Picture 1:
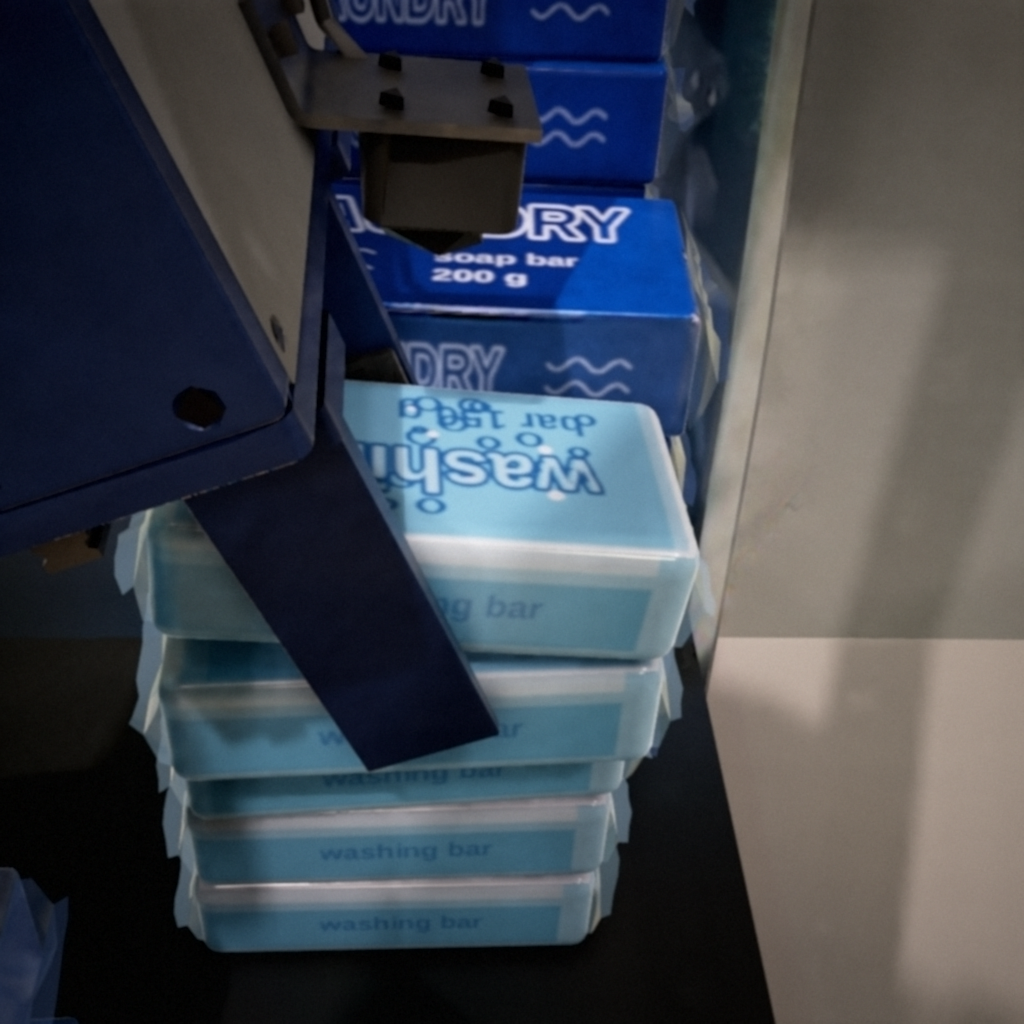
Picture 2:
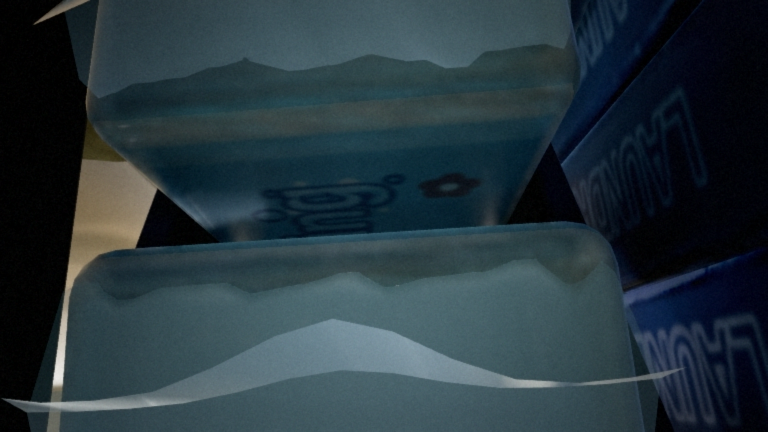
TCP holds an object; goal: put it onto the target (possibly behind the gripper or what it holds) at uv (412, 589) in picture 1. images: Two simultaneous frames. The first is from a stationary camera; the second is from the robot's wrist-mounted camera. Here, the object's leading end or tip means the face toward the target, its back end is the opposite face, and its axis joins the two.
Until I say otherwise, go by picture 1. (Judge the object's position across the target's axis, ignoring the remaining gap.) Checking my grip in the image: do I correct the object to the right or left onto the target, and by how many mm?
Left, 1 mm

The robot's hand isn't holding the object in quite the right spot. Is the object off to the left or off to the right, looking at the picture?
It's off to the right.

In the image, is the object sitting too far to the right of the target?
Yes

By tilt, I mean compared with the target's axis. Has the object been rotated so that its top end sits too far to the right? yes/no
yes
